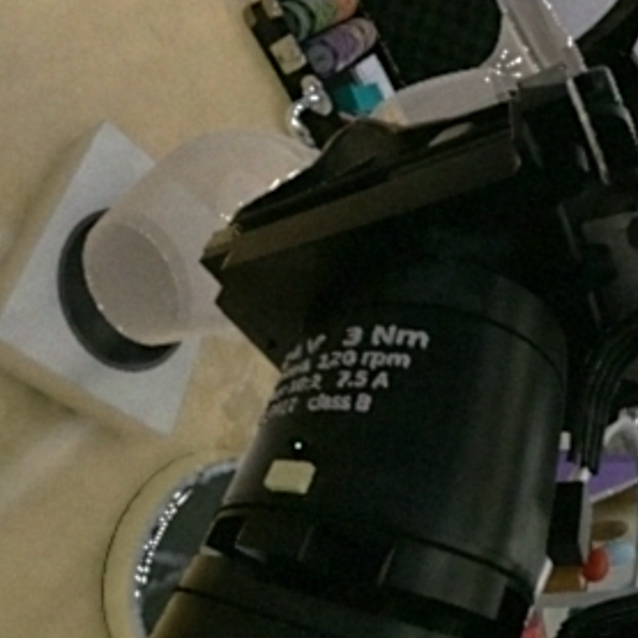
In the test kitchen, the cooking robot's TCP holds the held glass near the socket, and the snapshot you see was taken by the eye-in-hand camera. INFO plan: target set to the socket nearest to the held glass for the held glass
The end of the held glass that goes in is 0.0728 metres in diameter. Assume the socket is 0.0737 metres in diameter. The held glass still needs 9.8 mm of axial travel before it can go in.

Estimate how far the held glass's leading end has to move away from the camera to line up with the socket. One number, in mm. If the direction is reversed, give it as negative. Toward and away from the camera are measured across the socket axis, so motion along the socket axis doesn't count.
3.6

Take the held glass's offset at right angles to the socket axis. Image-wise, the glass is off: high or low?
High

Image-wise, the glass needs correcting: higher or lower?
Lower

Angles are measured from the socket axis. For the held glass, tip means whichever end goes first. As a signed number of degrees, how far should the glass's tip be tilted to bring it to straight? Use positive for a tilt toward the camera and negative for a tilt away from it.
-12°

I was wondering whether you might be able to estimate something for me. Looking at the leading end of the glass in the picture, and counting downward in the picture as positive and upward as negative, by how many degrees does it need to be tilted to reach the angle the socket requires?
-9°

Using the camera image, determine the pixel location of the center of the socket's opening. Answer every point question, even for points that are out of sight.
(130, 288)

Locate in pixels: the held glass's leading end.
(135, 280)

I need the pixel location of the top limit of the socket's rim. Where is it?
(107, 214)

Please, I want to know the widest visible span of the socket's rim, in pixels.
154 px

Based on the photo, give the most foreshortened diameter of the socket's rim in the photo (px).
120 px

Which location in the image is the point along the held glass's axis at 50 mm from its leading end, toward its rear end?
(219, 233)

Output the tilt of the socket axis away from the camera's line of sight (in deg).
39°

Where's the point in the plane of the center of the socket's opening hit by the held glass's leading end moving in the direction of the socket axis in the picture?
(122, 284)
